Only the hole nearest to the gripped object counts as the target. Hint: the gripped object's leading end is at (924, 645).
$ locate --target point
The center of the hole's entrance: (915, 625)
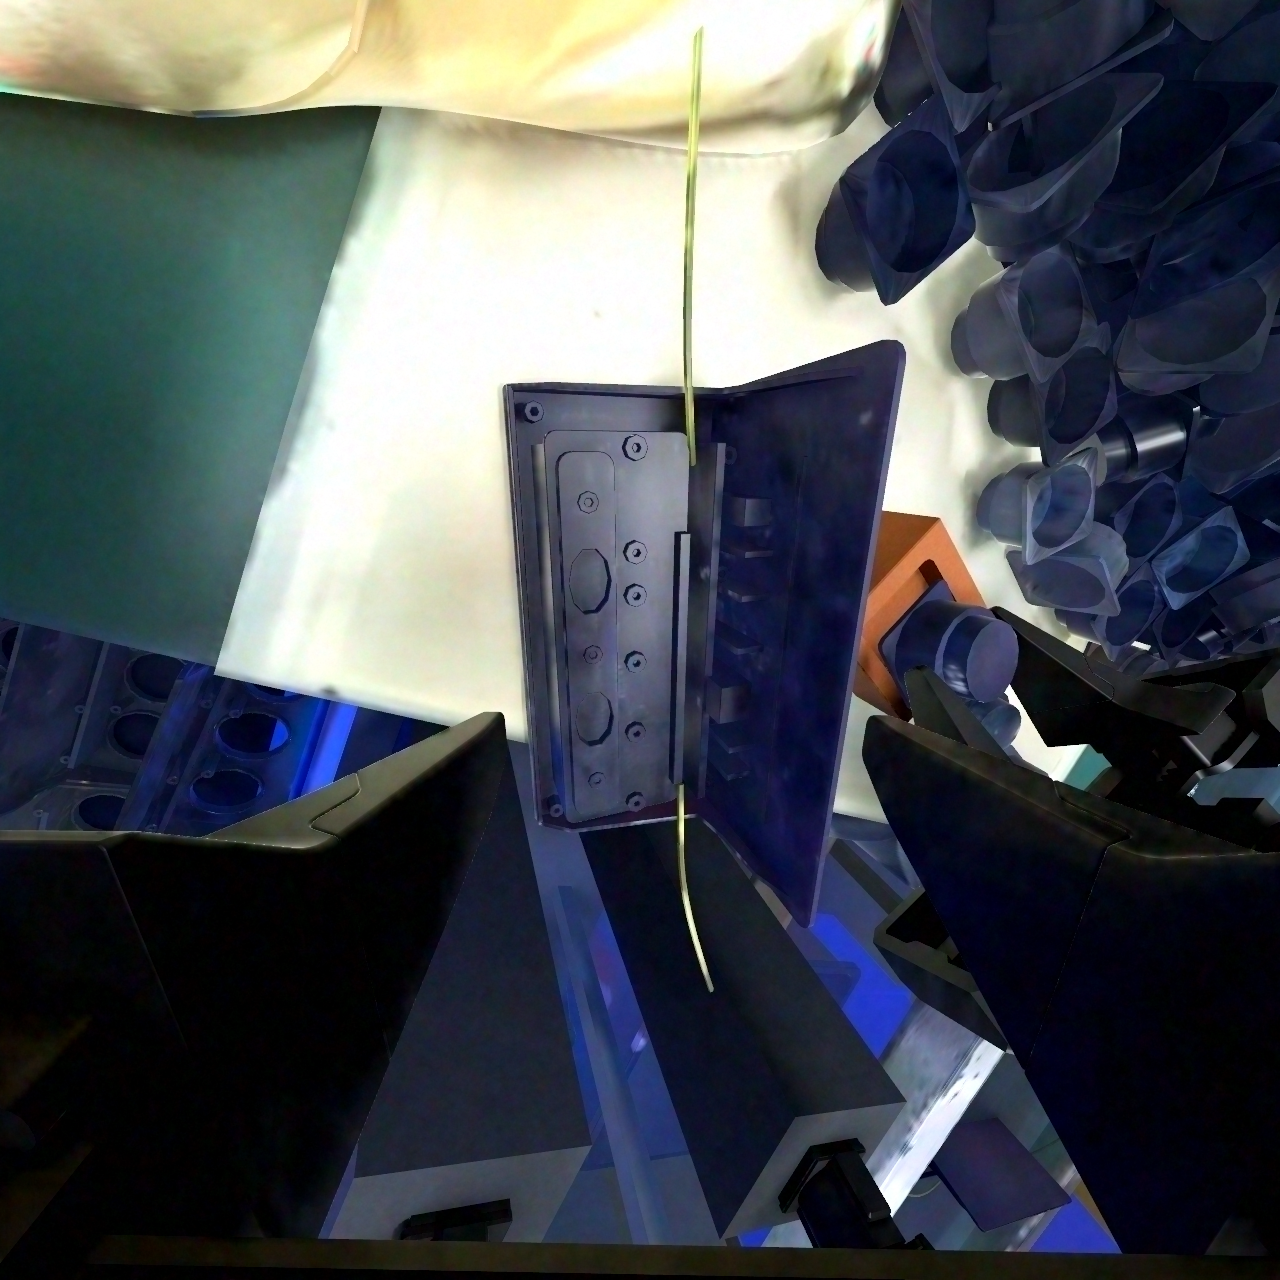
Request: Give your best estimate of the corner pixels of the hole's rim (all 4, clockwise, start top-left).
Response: (930, 555), (967, 620), (901, 689), (858, 631)
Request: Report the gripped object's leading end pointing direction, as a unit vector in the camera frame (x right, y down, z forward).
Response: [-0.42, -0.21, 0.88]
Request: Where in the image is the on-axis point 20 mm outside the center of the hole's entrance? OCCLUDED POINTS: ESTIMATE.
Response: (955, 640)
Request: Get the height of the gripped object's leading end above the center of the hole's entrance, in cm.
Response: 0.60 cm
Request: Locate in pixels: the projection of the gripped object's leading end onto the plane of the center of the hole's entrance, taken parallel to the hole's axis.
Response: (913, 641)
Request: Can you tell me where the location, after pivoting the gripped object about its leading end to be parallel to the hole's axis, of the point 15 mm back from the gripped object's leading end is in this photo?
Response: (954, 657)
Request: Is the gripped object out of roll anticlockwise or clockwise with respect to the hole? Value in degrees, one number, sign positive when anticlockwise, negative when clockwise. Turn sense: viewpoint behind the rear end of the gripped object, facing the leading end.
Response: -8
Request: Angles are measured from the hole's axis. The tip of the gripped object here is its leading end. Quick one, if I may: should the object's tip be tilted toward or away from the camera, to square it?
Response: Away
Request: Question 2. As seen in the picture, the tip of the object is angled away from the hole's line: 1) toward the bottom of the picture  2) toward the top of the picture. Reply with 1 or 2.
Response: 1
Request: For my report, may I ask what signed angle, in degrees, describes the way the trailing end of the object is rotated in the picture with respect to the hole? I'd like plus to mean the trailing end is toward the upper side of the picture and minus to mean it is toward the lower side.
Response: +8°
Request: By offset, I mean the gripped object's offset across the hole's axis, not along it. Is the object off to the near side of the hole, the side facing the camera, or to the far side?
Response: far
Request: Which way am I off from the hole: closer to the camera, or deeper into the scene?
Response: Deeper into the scene.
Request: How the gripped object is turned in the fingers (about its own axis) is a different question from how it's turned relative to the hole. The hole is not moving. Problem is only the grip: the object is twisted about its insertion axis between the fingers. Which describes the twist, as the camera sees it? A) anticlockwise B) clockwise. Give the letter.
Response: A
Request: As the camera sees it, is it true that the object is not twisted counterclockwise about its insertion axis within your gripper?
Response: No
